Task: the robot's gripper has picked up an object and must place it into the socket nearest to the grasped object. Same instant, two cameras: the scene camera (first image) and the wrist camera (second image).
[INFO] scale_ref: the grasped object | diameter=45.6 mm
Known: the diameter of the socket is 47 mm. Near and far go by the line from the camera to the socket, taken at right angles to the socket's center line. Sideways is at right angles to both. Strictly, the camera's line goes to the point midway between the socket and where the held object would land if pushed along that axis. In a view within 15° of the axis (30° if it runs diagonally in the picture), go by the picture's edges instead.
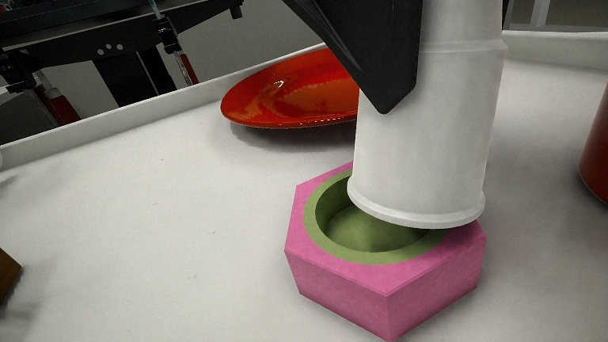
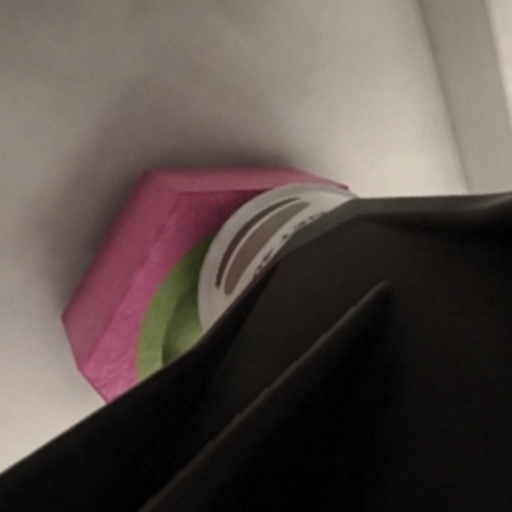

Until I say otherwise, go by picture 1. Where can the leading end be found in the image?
[410, 192]

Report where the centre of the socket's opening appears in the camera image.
[372, 205]

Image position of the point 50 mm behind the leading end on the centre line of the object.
[430, 41]

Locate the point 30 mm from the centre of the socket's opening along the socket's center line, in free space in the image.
[366, 139]

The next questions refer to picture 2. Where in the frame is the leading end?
[305, 290]

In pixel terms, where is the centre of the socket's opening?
[265, 336]

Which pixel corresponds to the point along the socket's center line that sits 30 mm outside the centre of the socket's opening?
[337, 404]

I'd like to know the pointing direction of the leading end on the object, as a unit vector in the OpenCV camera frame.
[-0.35, -0.12, 0.93]

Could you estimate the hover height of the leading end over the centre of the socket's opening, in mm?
8.5 mm

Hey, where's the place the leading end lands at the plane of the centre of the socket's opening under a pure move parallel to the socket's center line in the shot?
[287, 277]

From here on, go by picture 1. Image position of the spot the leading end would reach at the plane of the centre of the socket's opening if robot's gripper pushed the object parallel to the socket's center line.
[411, 210]

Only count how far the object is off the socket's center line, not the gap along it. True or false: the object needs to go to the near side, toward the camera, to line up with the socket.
False

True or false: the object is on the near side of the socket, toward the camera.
True

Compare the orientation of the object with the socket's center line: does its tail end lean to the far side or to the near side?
Far side

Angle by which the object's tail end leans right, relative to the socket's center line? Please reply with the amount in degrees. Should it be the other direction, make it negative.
7.5

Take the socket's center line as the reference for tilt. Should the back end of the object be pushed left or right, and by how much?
Left, 7.5°

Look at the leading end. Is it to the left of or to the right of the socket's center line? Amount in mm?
Right, 14.1 mm
